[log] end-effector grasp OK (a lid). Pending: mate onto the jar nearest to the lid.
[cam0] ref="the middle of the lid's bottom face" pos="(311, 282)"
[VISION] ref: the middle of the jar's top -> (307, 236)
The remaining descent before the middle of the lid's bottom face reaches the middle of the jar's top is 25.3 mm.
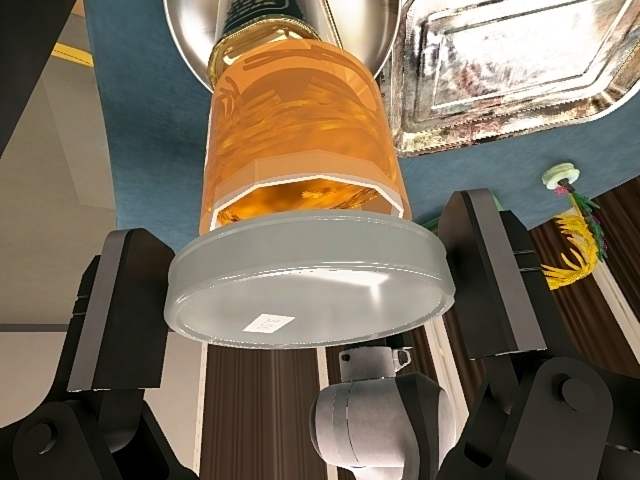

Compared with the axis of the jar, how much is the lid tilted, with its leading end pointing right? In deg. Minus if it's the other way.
1
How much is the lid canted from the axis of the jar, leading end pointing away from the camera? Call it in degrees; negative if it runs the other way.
2
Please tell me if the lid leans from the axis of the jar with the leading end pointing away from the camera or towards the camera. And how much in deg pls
away, 2°
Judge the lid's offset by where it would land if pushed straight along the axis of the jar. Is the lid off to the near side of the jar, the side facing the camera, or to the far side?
near
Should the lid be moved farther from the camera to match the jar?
Yes
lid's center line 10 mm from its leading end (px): (313, 312)
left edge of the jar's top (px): (212, 244)
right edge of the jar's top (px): (400, 228)
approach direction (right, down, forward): [-0.09, -0.88, 0.46]
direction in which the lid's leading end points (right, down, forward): [-0.08, -0.87, 0.49]
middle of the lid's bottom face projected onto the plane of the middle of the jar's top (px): (305, 217)
